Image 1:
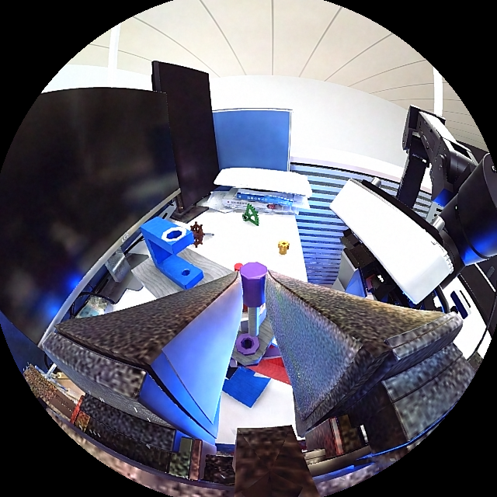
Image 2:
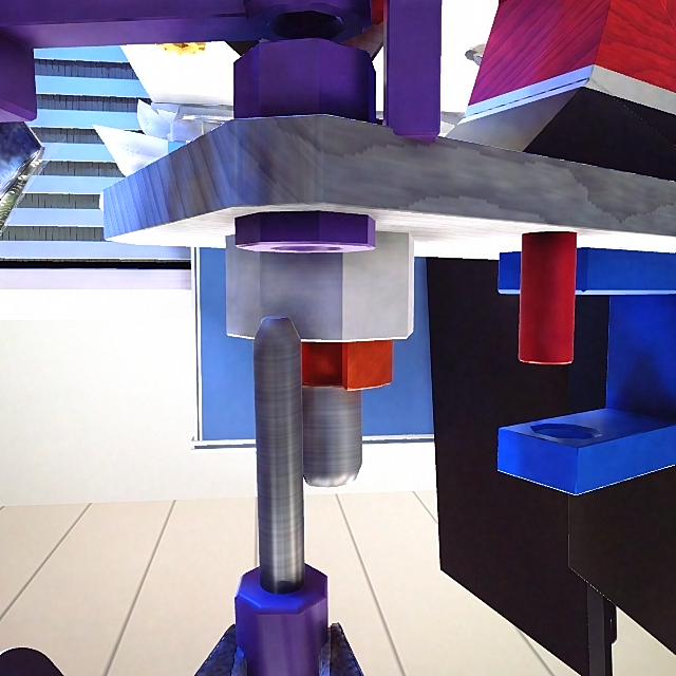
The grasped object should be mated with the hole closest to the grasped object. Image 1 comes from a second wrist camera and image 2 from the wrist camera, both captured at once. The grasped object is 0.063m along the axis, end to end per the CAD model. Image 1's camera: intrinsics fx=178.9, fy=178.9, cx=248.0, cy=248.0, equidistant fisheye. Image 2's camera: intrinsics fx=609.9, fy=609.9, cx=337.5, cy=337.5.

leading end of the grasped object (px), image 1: (253, 335)
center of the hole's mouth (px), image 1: (247, 343)
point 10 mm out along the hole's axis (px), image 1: (247, 338)
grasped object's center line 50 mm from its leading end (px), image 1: (253, 288)
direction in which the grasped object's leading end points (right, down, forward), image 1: [0.02, 0.84, 0.54]
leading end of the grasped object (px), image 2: (276, 317)
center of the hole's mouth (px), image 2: (306, 248)
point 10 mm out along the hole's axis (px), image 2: (306, 321)
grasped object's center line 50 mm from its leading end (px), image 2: (283, 631)
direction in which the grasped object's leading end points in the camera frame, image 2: [0.00, -0.99, -0.17]
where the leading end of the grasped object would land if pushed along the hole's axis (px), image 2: (276, 249)
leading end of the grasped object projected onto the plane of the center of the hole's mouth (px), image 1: (253, 339)
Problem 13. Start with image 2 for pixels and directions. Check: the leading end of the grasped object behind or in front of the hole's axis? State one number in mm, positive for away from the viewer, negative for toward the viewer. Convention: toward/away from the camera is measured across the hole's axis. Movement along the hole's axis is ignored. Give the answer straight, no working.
3
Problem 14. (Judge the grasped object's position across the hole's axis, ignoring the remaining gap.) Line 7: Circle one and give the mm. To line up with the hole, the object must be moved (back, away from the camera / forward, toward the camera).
Forward, toward the camera, 3 mm
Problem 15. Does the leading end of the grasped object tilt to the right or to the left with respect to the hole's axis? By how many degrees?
left, 0.8°
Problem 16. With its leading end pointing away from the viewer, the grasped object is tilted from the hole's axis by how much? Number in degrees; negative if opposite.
-5.2
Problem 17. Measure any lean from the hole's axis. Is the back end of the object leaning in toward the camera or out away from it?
away
